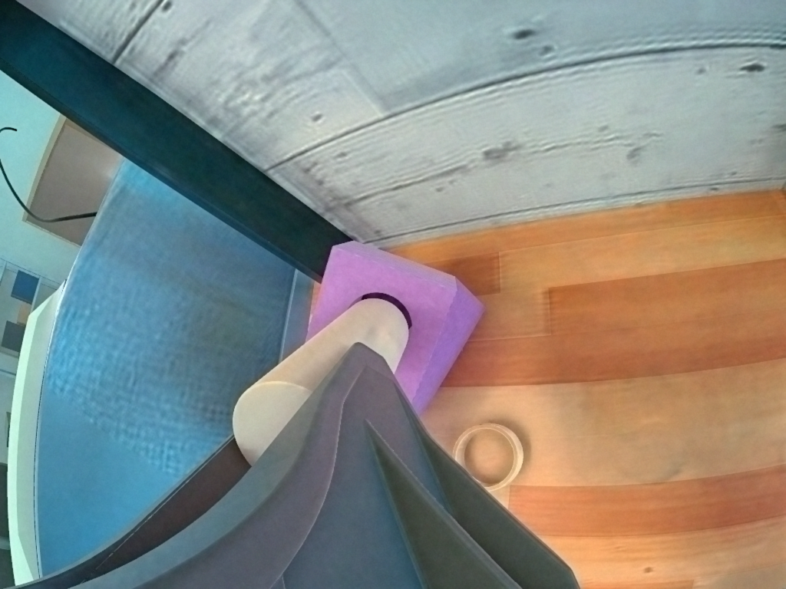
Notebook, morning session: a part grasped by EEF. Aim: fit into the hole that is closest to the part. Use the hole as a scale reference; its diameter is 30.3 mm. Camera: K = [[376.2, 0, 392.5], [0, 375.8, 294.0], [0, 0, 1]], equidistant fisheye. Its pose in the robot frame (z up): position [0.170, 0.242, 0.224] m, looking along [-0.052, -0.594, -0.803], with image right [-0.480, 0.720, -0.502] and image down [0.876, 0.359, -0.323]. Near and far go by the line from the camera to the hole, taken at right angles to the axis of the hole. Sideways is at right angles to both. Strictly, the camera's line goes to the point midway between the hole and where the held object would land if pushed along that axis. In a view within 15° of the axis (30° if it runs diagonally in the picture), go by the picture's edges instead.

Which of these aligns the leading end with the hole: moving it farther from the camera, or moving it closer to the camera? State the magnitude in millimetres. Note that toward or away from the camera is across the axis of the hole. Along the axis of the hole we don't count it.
2 mm closer

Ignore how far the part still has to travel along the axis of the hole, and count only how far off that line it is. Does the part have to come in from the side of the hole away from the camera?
Yes

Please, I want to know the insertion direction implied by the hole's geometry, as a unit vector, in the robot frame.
[-0.29, -0.55, -0.78]

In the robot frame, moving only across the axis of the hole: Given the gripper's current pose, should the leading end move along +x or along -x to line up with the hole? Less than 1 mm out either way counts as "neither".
-x

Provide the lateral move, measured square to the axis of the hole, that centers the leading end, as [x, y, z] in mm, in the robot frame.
[-1.6, 0.2, 0.5]
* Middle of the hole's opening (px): [377, 326]
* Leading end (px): [375, 331]
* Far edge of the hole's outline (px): [360, 353]
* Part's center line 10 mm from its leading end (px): [370, 337]
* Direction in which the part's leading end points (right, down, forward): [0.16, -0.18, 0.97]
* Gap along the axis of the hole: 2 mm
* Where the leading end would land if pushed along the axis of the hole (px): [376, 329]
